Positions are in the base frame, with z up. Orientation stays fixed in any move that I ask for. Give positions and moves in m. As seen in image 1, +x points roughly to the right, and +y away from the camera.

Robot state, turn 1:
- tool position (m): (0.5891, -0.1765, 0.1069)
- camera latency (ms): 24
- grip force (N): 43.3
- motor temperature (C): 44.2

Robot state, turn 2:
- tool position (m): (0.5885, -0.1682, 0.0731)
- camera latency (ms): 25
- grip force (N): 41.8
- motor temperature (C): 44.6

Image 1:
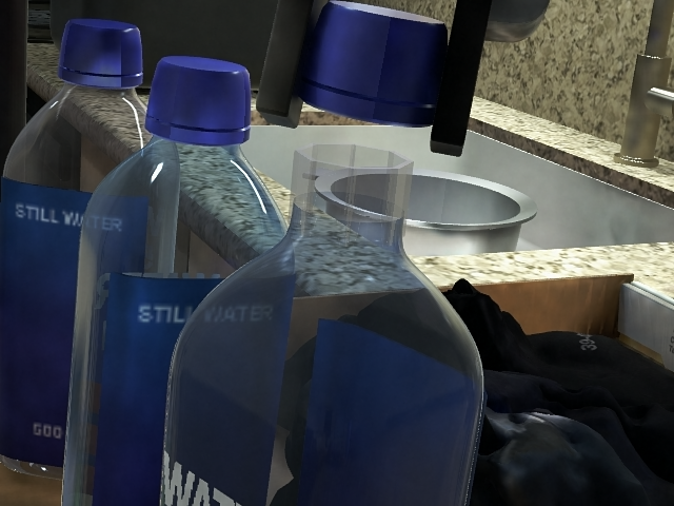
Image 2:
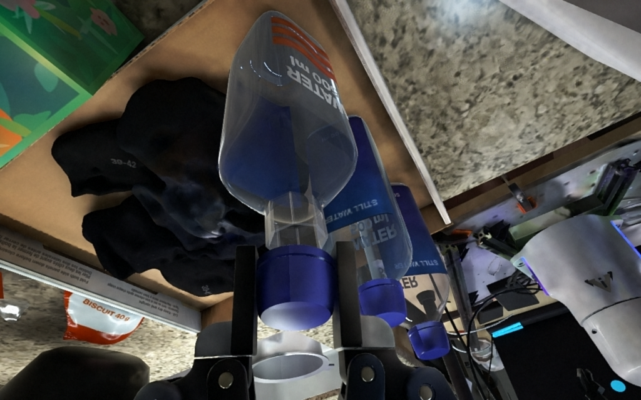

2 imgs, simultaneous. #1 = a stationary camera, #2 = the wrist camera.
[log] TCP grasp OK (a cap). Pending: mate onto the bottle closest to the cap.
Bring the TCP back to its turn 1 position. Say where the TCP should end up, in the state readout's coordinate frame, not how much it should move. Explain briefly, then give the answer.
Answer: Now at (0.5885, -0.1682, 0.0731)
Move by (0.0006, -0.0083, 0.0338)
x: 0.5885 + 0.0006 = 0.5891
y: -0.1682 - 0.0083 = -0.1765
z: 0.0731 + 0.0338 = 0.1069
So: (0.5891, -0.1765, 0.1069)
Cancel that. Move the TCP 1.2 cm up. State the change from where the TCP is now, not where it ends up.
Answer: (0.0000, 0.0000, 0.0120)
